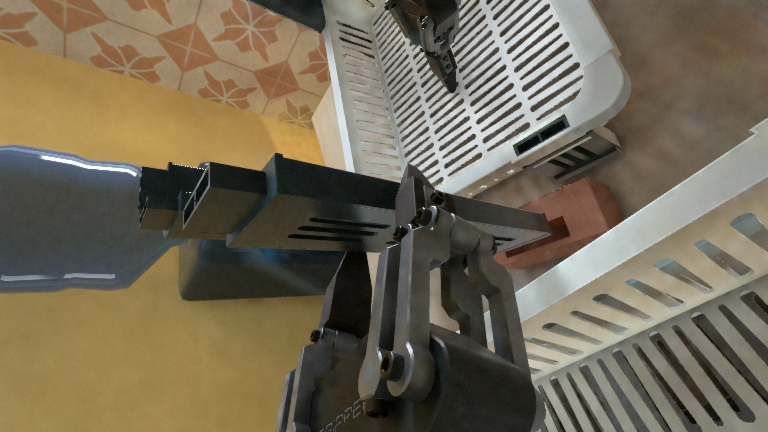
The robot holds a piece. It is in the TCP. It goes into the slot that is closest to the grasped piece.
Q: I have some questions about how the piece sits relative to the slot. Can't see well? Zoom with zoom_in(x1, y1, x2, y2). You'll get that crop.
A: zoom_in(200, 0, 590, 390)
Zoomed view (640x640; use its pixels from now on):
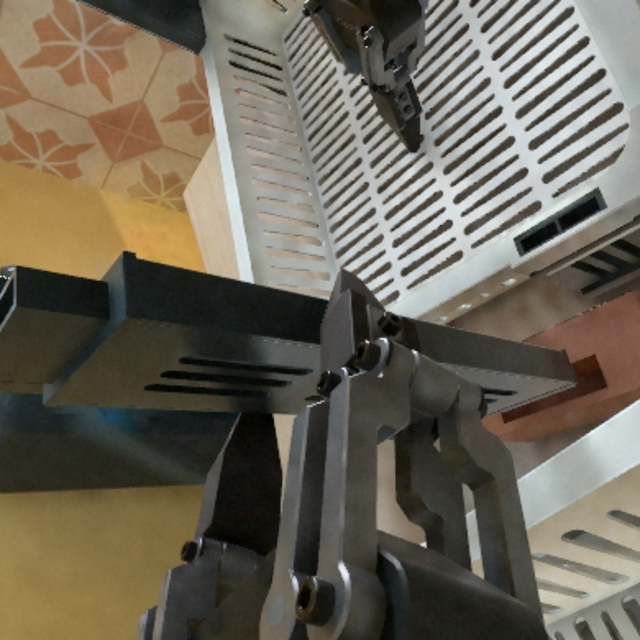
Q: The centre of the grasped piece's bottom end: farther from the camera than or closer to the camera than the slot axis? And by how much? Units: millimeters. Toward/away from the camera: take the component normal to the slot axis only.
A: 2.9 mm closer
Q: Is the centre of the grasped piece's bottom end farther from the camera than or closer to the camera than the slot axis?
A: closer
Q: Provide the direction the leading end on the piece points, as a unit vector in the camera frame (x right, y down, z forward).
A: [0.77, 0.10, 0.63]
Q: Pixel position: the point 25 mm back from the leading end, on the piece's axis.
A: (506, 387)
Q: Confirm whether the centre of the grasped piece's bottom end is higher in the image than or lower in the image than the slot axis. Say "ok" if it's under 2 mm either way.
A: ok
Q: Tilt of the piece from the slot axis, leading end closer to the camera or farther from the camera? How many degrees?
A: 1° farther
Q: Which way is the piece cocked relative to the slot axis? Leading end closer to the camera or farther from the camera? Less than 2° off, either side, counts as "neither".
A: neither
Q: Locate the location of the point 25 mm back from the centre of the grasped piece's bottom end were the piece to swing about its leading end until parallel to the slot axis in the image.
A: (506, 387)
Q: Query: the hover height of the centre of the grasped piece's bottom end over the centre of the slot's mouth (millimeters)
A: 16.6
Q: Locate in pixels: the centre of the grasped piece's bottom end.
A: (535, 390)
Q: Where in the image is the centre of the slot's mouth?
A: (547, 390)
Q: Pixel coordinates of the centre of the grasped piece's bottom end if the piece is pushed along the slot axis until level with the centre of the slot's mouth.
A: (552, 392)
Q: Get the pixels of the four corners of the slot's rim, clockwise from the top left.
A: (494, 394), (595, 353), (608, 387), (504, 423)
